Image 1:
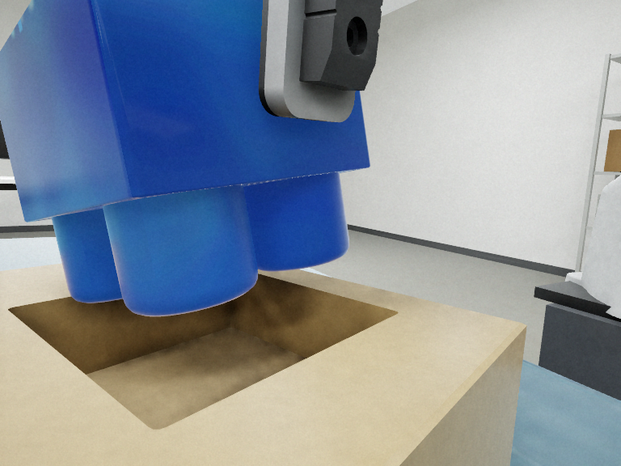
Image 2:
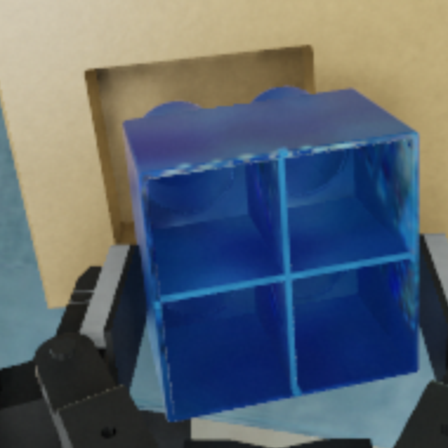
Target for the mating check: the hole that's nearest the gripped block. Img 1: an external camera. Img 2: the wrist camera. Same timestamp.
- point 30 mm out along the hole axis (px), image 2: (214, 211)
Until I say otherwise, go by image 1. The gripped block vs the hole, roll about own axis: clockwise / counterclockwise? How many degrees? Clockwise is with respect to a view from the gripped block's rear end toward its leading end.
2 degrees clockwise
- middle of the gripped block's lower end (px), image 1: (216, 275)
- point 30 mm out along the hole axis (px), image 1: (213, 187)
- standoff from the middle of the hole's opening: 6.7 mm
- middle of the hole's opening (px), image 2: (209, 159)
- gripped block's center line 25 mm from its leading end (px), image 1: (198, 180)
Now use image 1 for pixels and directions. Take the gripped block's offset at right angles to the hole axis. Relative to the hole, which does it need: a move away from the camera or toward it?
toward
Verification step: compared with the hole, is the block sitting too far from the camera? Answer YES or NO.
YES
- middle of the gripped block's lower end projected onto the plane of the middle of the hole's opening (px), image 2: (230, 173)
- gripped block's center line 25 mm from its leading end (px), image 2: (252, 219)
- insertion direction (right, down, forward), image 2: [-0.03, -0.40, 0.92]
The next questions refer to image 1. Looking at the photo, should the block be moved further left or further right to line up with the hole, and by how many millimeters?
Further left, 1.0 mm
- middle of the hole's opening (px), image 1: (212, 310)
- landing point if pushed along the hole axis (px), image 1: (216, 300)
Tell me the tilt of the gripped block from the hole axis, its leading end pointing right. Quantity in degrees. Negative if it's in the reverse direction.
11
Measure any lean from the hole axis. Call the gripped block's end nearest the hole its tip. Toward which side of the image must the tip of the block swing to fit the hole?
Left
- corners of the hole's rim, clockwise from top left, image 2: (83, 69), (312, 44), (322, 239), (117, 261)
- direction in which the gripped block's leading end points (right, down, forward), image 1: [0.16, 0.98, 0.11]
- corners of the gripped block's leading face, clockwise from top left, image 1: (60, 301), (236, 252), (367, 250), (171, 328)
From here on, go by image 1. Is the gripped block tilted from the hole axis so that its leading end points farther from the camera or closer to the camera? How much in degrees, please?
4 degrees closer
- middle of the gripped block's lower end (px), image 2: (232, 184)
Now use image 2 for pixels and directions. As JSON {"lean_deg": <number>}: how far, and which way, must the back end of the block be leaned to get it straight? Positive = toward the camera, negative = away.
{"lean_deg": -6}
